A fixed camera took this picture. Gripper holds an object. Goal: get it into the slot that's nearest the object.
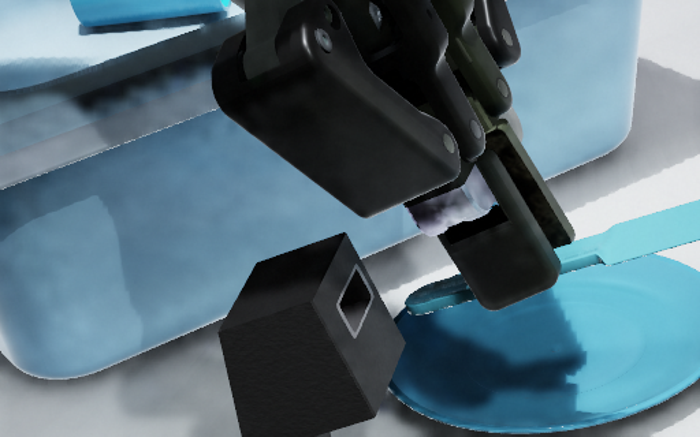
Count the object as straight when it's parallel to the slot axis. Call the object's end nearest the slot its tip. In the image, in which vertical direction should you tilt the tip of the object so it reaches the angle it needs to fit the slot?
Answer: Down
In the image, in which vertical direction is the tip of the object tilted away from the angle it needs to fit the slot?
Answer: Up
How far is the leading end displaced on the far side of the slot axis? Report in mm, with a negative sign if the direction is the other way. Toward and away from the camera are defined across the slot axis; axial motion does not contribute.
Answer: +12.9
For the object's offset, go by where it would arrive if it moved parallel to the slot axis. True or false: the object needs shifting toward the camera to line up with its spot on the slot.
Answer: True
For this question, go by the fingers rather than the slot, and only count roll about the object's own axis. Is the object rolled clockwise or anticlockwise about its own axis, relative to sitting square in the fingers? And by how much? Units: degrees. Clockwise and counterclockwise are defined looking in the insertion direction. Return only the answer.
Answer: clockwise, 3 degrees
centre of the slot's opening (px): (355, 300)
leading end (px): (407, 304)
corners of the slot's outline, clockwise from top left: (356, 267), (372, 296), (355, 334), (338, 305)
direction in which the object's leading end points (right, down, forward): [-0.87, 0.27, 0.40]
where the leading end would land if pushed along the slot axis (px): (381, 312)
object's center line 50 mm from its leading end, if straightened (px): (585, 245)
